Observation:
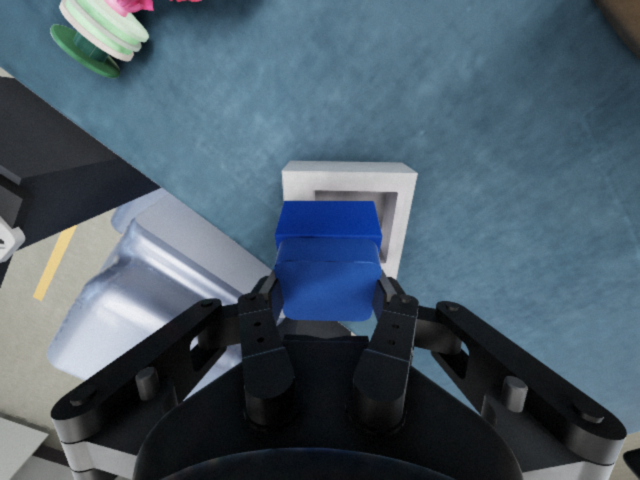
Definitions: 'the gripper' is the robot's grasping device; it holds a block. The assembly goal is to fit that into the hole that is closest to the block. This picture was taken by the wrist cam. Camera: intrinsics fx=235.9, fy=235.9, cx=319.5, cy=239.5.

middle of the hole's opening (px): (352, 229)
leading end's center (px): (328, 235)
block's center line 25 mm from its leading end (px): (328, 257)
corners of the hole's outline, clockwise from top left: (312, 190), (398, 191), (386, 263), (312, 261)
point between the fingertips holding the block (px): (327, 284)
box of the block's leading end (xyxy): [283, 200, 374, 263]
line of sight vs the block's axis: 40°
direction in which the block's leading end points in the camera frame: [0.04, -0.66, 0.75]
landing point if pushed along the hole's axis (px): (328, 229)
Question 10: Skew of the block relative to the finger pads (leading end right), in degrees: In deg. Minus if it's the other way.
0
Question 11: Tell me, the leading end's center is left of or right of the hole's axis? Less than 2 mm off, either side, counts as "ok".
left
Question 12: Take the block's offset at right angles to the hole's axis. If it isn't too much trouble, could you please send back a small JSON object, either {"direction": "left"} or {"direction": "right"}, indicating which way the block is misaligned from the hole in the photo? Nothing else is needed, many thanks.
{"direction": "left"}
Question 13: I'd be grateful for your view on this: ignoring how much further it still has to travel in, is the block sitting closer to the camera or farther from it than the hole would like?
closer
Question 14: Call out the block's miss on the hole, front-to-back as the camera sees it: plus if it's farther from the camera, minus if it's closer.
-2.5 mm
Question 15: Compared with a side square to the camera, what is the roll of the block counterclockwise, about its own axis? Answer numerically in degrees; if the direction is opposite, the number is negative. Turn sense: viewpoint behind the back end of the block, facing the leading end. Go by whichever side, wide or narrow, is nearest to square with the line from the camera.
1
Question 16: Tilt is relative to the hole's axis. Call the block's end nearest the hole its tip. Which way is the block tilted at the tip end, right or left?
Right
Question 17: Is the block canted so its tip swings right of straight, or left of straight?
Right
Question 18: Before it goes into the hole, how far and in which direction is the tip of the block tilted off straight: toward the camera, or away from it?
13° toward the camera
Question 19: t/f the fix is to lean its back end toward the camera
true
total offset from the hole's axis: 19.7 mm
